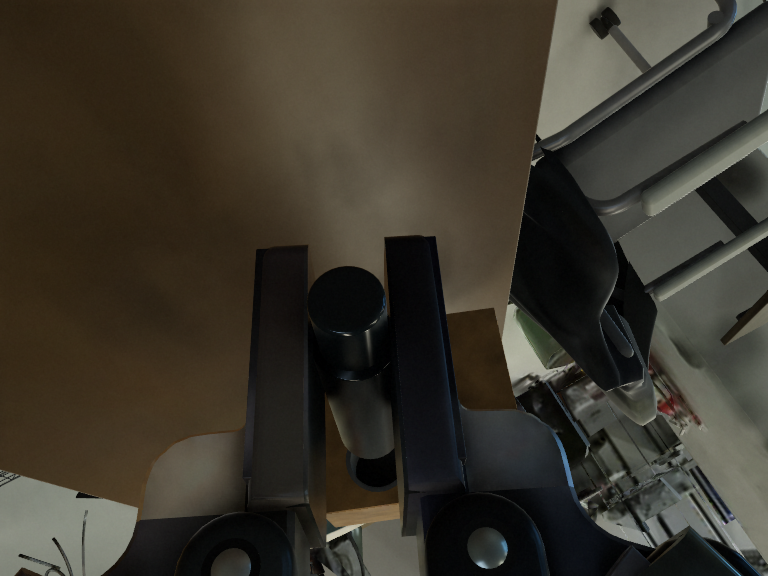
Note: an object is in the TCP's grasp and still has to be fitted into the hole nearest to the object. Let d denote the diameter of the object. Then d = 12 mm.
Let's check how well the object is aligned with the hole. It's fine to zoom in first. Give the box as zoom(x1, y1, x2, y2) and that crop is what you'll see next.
zoom(250, 310, 480, 540)
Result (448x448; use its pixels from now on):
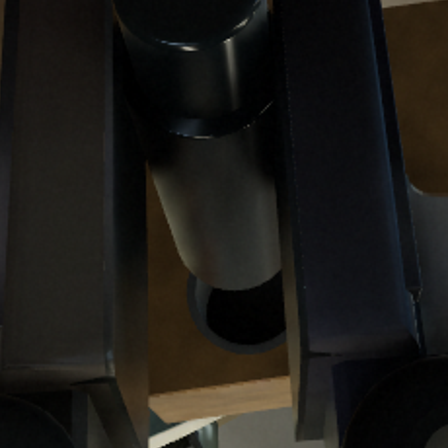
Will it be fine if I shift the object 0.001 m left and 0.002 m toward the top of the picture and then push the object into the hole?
Yes. It's already straight, so go ahead.
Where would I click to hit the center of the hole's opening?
(248, 289)
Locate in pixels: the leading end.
(235, 231)
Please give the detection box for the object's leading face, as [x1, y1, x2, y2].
[176, 173, 295, 291]
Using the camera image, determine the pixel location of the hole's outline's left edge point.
(195, 290)
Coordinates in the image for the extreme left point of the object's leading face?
(175, 231)
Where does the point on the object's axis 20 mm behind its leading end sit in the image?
(222, 164)
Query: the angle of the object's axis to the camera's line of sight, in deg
17°
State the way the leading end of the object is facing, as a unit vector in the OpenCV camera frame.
[0.04, 0.48, 0.88]
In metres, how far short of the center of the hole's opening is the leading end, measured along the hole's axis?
Hard to tell from nearly end-on: probably 0.028 to 0.045 m. A side view would help.
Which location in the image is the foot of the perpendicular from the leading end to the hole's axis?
(224, 212)
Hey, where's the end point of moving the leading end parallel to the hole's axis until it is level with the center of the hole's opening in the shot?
(257, 304)
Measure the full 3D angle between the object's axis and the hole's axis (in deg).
2°
